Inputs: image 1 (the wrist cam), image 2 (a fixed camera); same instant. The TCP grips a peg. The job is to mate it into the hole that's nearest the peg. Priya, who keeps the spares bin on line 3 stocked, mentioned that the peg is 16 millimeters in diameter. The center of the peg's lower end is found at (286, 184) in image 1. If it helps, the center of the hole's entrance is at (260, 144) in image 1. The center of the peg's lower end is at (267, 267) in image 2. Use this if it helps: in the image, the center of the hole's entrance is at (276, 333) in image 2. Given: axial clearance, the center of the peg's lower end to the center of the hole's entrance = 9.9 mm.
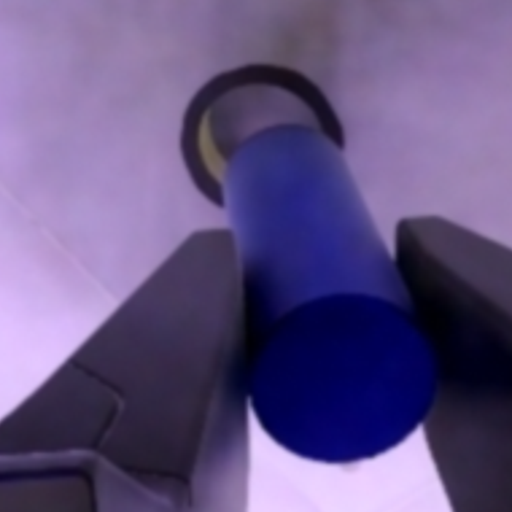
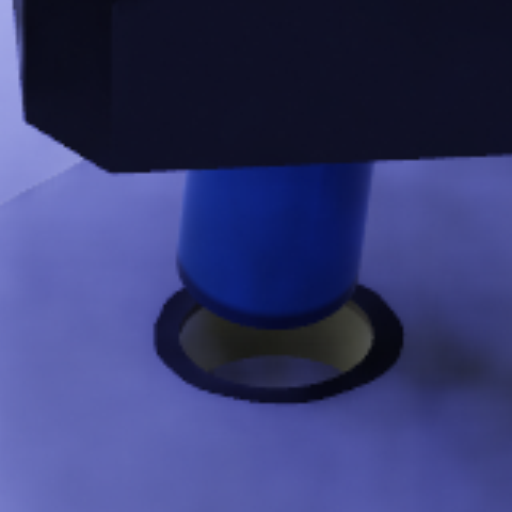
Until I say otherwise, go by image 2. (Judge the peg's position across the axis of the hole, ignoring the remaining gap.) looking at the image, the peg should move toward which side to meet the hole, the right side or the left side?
the right side
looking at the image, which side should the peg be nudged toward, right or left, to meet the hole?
right
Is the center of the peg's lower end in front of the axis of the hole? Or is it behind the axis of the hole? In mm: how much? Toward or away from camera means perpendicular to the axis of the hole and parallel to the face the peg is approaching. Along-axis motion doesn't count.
5 mm in front
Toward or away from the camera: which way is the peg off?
Toward the camera
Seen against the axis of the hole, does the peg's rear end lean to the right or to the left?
right
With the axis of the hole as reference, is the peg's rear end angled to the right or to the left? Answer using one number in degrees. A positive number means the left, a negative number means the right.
-5
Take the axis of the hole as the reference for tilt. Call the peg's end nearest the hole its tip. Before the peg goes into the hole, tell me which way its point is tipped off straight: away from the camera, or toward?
Away
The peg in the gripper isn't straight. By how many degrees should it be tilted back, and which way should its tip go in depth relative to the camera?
12°, tip toward the camera
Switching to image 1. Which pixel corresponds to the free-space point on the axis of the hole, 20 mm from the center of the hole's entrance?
(237, 207)
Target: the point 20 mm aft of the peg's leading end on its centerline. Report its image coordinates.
(304, 245)
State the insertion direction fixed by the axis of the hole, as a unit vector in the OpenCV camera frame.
[0.17, -0.37, 0.91]
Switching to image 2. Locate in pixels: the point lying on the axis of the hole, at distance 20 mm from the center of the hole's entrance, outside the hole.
(277, 141)
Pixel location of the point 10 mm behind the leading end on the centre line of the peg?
(277, 186)
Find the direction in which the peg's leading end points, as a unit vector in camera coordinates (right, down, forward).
[-0.12, 0.72, 0.68]
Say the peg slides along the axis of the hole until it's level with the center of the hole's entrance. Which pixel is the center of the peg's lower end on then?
(266, 363)
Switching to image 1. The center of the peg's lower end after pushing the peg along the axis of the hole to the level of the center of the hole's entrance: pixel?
(295, 154)
